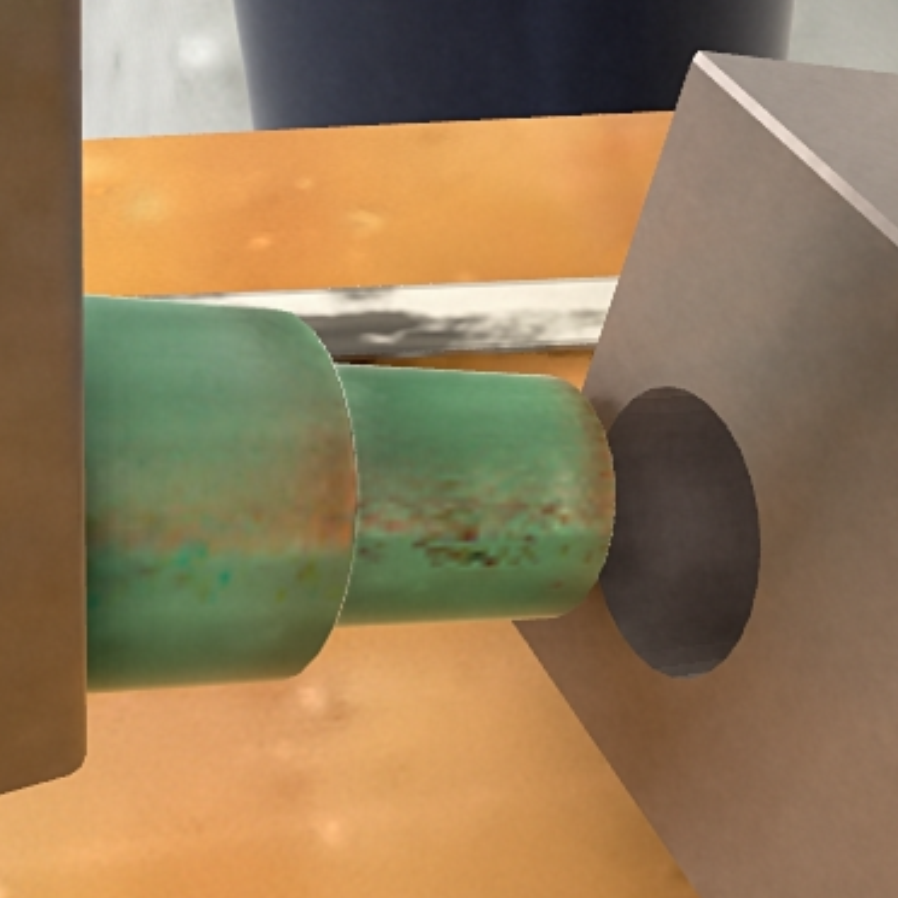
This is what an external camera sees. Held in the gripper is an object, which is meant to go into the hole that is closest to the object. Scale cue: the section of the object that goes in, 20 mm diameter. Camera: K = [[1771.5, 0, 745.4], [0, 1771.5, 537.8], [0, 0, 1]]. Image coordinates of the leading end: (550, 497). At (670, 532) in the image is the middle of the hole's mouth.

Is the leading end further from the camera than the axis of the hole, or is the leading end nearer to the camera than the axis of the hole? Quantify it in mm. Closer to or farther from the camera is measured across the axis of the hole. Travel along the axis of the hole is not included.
Further, 9.0 mm
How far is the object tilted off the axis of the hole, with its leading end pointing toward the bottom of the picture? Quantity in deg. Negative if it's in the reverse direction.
+3
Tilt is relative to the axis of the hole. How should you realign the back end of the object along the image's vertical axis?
Tilt it down
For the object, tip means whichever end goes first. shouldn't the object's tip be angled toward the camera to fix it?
yes
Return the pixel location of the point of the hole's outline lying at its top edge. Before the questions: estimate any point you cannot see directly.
(658, 386)
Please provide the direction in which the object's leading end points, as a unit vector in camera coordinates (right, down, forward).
[0.77, -0.01, 0.64]
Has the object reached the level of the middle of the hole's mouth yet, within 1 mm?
No
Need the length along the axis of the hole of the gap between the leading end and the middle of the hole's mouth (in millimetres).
5.4 mm
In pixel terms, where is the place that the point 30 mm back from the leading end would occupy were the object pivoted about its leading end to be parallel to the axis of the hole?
(194, 521)
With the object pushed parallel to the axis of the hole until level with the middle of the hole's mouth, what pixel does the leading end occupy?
(605, 493)
